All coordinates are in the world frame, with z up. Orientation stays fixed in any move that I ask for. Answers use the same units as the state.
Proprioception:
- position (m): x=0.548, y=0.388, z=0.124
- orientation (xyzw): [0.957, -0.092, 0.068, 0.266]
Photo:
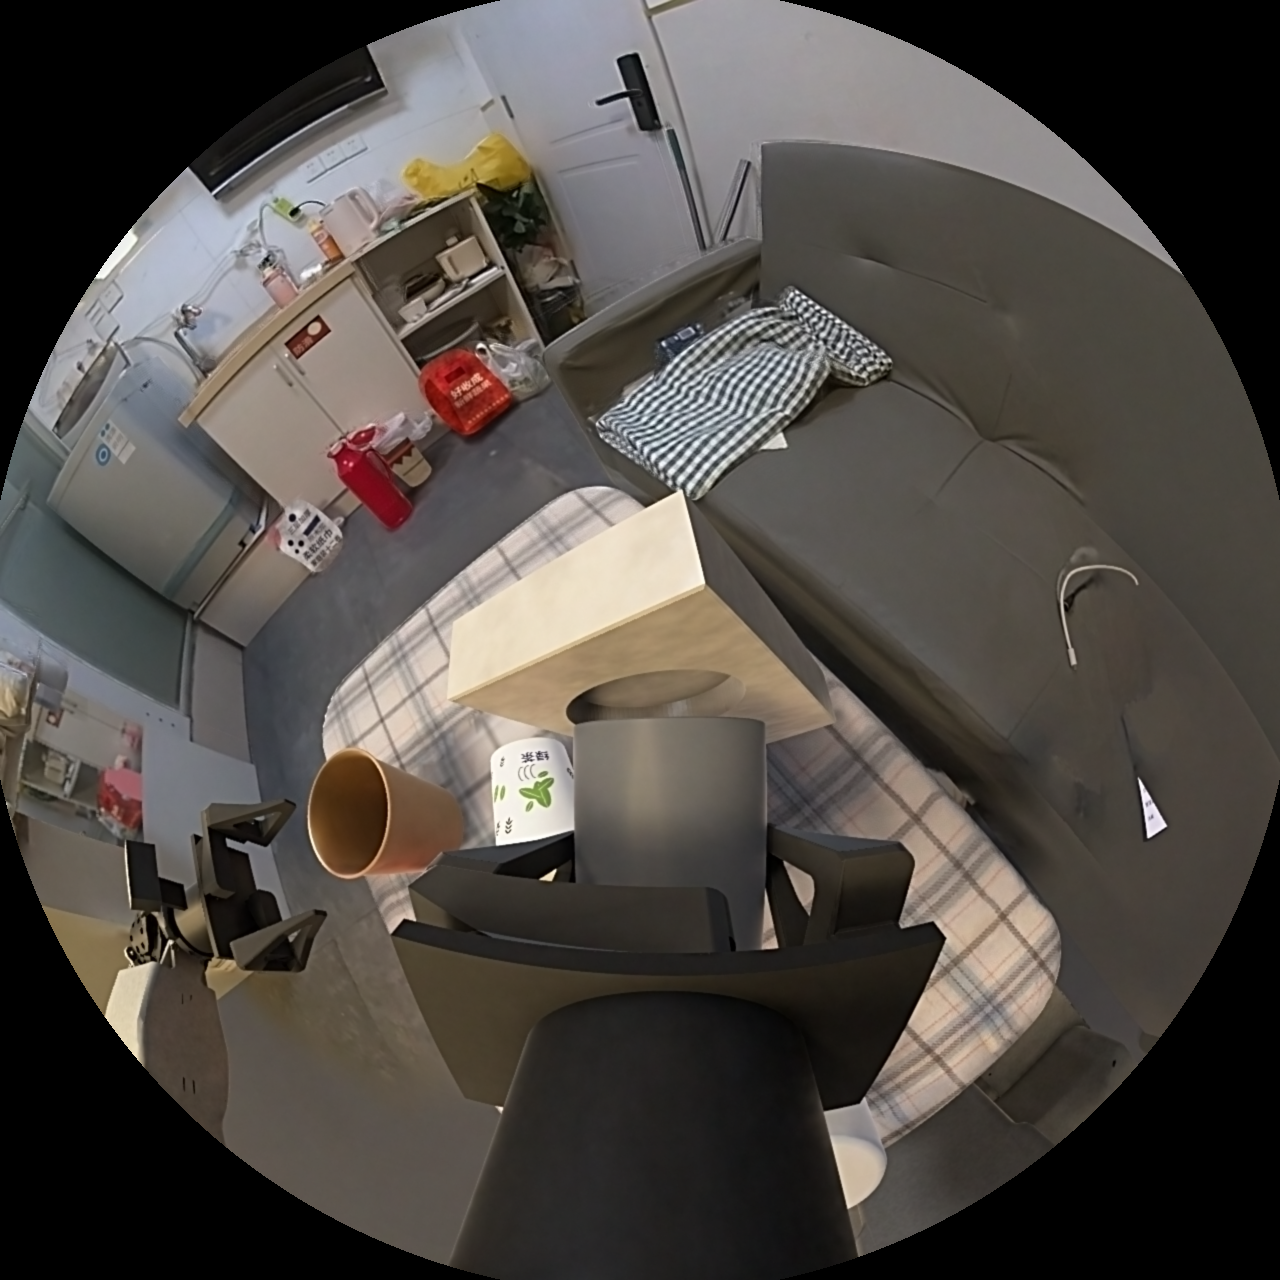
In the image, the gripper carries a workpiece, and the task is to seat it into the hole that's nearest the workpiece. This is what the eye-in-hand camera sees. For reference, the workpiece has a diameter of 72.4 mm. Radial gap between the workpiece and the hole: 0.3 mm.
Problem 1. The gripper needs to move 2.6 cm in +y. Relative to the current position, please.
x=0.000, y=0.026, z=0.000
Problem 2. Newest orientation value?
[0.957, -0.092, 0.068, 0.266]
